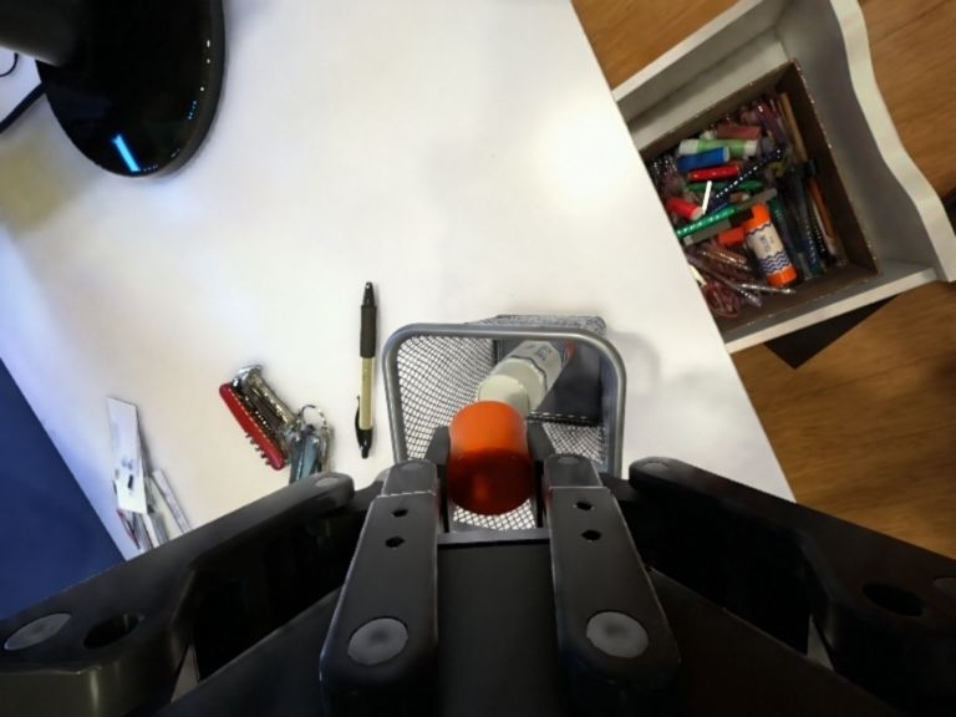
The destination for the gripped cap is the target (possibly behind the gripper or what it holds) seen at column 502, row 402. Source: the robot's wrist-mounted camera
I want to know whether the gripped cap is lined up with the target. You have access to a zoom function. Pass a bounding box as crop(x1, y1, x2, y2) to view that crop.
crop(380, 380, 580, 580)
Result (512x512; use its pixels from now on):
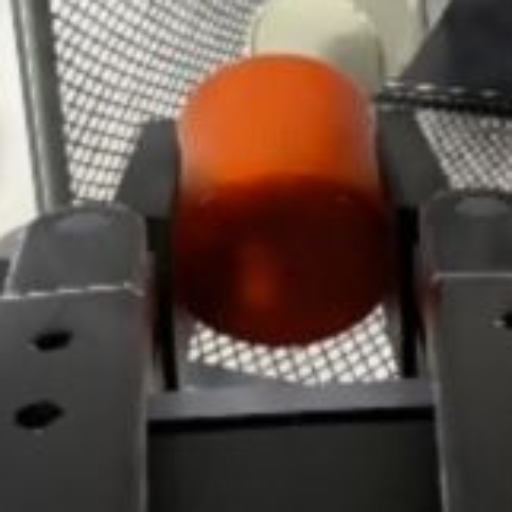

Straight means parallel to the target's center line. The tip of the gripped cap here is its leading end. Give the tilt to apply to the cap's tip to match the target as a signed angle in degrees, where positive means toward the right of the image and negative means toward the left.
+21.1°

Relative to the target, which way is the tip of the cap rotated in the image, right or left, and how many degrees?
Left, 21.1 degrees

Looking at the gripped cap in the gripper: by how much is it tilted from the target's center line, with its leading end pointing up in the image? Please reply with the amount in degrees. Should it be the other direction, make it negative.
9.6

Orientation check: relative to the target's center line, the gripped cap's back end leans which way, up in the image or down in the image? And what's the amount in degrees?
Down, 9.6°

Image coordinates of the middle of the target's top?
[313, 57]

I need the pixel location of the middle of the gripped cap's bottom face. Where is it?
[276, 137]

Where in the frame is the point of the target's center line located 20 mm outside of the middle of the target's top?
[270, 108]

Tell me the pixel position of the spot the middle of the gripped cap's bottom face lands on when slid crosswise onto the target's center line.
[245, 136]

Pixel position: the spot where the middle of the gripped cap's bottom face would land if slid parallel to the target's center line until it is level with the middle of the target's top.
[340, 57]
